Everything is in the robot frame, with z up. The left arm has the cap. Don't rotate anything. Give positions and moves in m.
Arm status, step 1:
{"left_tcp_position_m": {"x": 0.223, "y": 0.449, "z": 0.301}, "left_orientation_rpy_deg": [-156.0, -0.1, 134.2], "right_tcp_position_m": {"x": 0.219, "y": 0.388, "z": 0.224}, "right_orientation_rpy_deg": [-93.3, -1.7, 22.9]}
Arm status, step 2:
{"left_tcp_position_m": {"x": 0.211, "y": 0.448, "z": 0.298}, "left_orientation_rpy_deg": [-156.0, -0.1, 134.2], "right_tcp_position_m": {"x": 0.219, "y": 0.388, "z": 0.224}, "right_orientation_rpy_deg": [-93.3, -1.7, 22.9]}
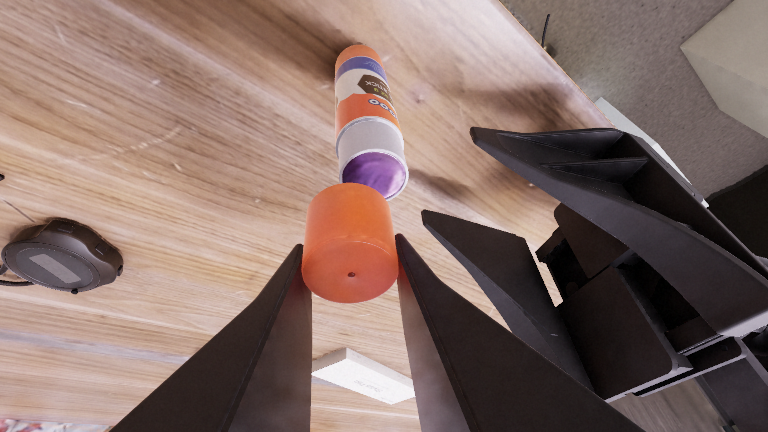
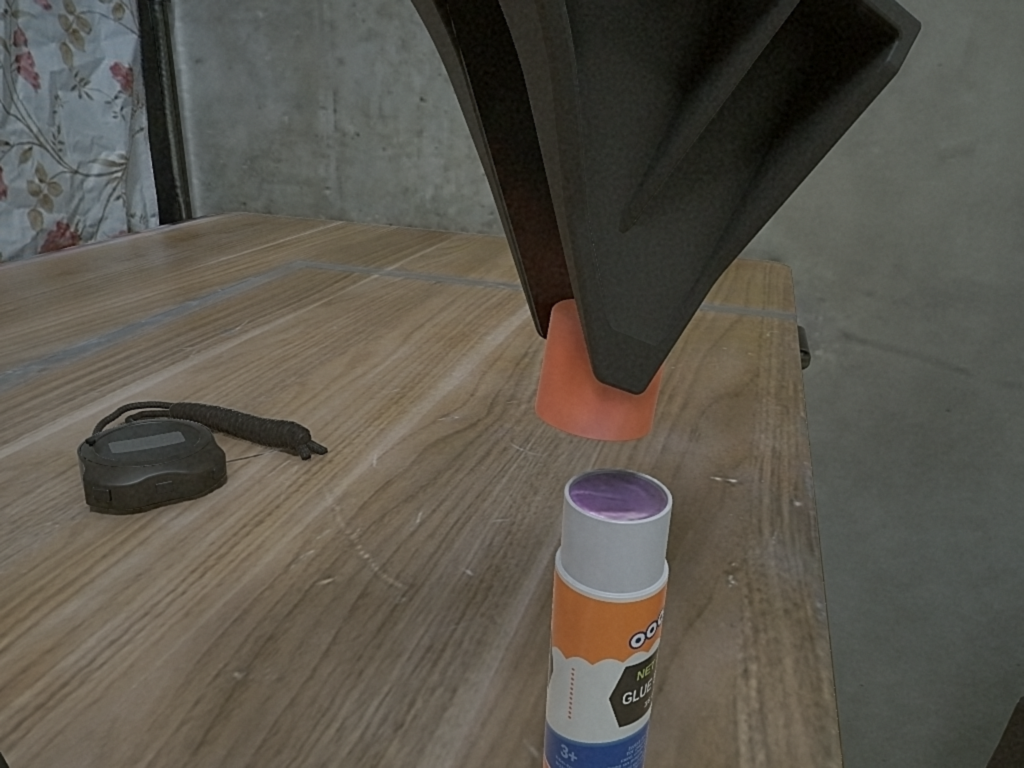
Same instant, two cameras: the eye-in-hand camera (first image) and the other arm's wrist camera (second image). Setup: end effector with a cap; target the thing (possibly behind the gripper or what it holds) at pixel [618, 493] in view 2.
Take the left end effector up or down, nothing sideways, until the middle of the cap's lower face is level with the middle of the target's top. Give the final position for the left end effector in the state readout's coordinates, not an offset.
{"x": 0.211, "y": 0.448, "z": 0.282}
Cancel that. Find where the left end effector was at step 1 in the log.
{"x": 0.223, "y": 0.449, "z": 0.301}
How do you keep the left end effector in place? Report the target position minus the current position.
{"x": 0.000, "y": 0.000, "z": 0.000}
